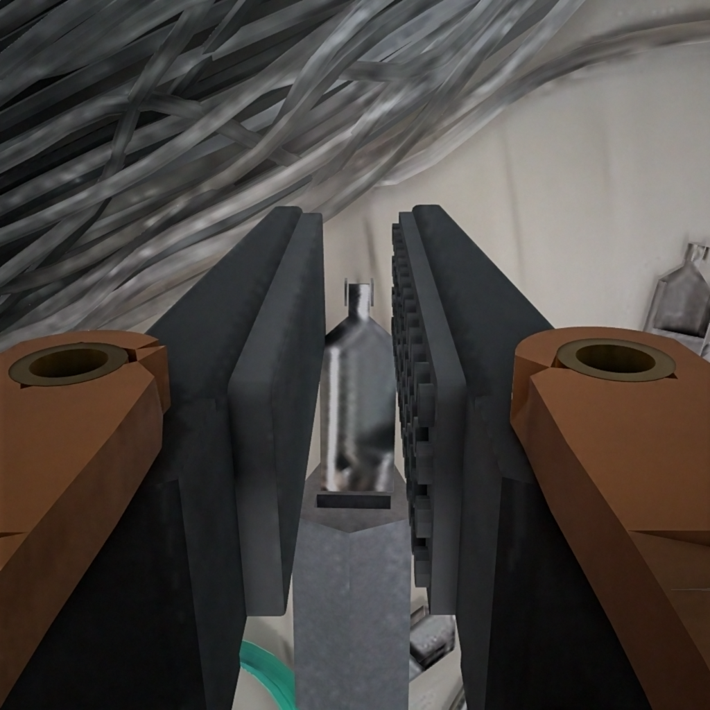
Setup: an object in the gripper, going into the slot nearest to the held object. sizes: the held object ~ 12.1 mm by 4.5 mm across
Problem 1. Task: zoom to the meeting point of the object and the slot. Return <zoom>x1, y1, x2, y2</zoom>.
<zoom>160, 260, 570, 670</zoom>
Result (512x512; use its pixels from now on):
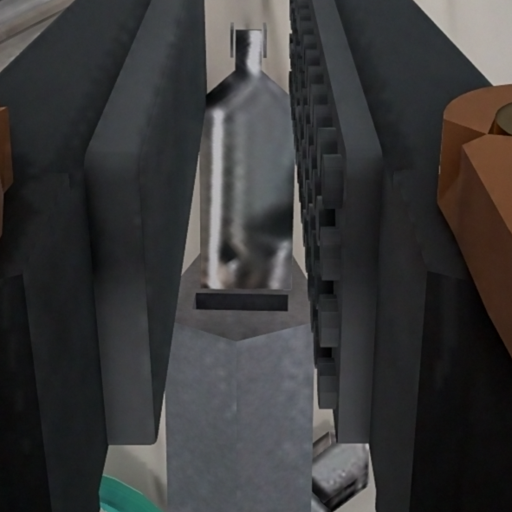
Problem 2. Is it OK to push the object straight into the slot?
Not yet. Tilt the object's back end 4 deg away from the camera, pivoting on its leading end. Twist it 3 deg clockwise, as seen from its back end. Shift the object 0.0007 m left. Then guide it straight in.
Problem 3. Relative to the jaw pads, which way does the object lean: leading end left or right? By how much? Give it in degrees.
Left, 1 deg
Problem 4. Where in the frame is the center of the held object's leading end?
(246, 281)
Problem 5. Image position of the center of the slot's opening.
(240, 301)
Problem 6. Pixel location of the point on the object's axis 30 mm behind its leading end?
(248, 65)
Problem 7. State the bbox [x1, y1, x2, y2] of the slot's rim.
[191, 292, 288, 311]
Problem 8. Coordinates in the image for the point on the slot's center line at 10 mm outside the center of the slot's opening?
(240, 232)
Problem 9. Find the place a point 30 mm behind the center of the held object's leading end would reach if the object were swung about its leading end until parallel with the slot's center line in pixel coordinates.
(246, 61)
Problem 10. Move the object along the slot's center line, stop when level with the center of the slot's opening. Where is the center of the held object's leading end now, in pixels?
(246, 300)
